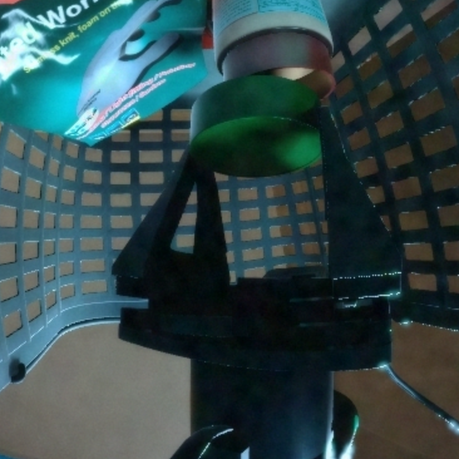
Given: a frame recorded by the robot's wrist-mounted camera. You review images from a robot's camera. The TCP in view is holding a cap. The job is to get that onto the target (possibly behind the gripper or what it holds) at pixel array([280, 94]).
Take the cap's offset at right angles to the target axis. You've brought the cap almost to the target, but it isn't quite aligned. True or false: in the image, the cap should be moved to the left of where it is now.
False

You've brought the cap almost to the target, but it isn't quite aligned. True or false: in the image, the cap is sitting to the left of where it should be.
True

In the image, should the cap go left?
No

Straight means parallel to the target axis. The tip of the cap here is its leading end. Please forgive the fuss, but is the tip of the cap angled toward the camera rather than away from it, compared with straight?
No

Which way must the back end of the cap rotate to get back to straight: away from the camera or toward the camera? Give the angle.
Away from the camera, 13.0°

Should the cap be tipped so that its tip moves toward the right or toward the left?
Its tip should move toward the left.

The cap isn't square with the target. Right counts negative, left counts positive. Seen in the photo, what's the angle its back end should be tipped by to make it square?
-2.4°
